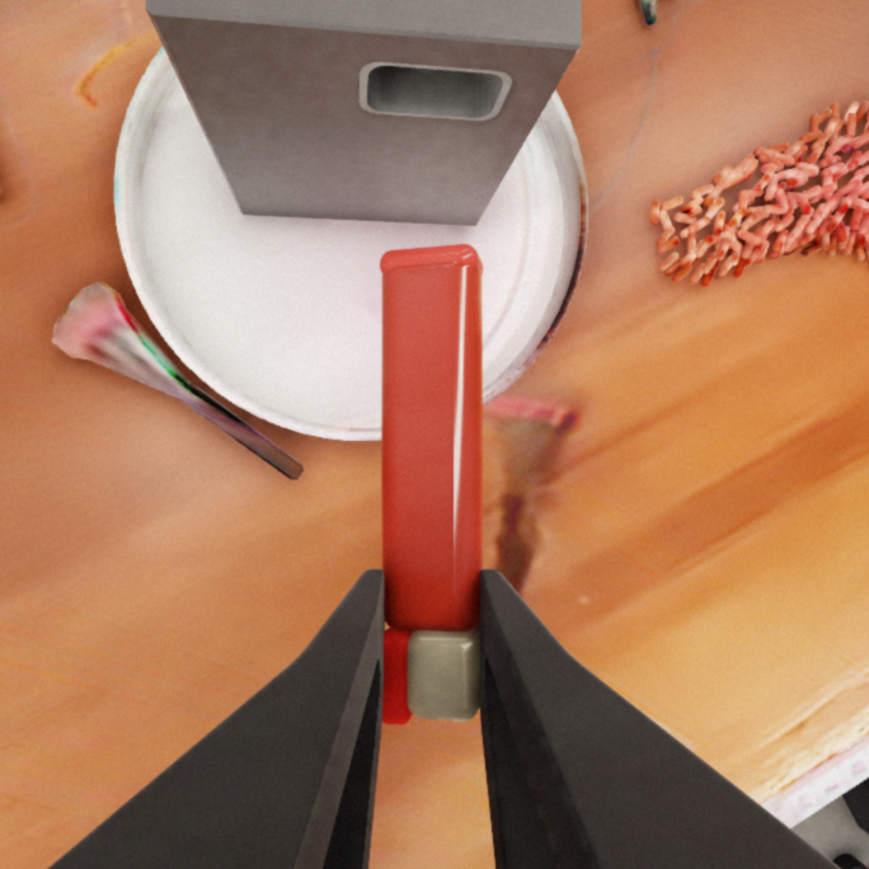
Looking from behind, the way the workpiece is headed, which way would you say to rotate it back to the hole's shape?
Clockwise.
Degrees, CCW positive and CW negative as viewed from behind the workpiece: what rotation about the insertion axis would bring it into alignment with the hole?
-21°
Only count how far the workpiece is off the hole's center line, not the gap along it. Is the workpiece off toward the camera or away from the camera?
away from the camera
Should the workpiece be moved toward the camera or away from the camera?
toward the camera
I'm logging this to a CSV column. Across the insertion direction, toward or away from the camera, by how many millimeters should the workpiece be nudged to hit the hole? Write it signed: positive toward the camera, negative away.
4.7
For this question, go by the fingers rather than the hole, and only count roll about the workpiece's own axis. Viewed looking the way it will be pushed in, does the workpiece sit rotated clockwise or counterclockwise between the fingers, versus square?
counterclockwise
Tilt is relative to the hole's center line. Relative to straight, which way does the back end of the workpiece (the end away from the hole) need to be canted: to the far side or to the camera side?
Far side
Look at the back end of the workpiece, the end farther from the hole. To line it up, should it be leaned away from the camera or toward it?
Away
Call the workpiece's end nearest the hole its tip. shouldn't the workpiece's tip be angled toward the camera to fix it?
yes
